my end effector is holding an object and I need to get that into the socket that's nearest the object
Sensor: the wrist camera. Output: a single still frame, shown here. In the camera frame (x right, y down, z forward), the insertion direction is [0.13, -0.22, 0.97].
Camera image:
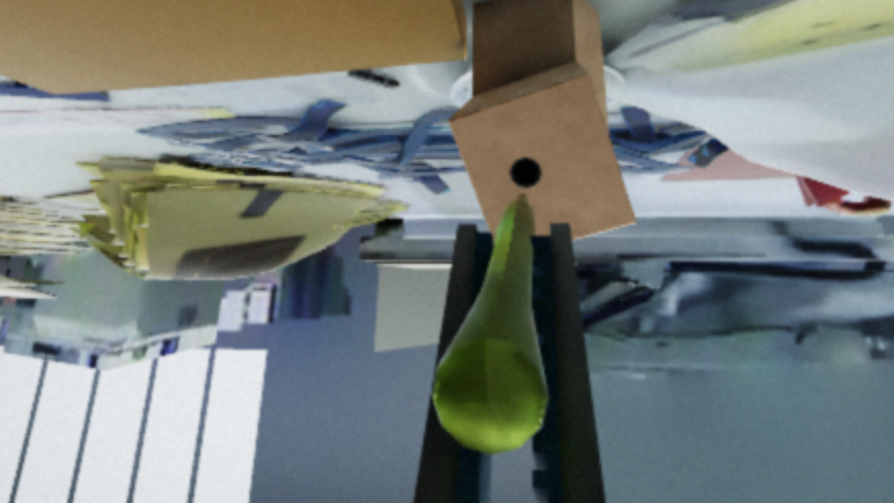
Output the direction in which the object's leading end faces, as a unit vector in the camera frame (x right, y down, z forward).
[0.13, -0.05, 0.99]
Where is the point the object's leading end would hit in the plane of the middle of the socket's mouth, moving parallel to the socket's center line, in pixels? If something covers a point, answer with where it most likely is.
[525, 173]
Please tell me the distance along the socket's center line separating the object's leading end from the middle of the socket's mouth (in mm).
26 mm
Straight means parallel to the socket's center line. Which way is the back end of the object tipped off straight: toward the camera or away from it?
The back end is tipped toward the camera.
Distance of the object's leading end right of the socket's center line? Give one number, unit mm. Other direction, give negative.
0
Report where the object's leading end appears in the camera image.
[522, 198]
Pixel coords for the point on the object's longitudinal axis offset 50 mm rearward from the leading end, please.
[514, 243]
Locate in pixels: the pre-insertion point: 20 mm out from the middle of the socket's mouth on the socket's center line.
[523, 191]
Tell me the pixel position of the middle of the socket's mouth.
[525, 172]
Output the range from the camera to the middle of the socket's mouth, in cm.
16.7 cm
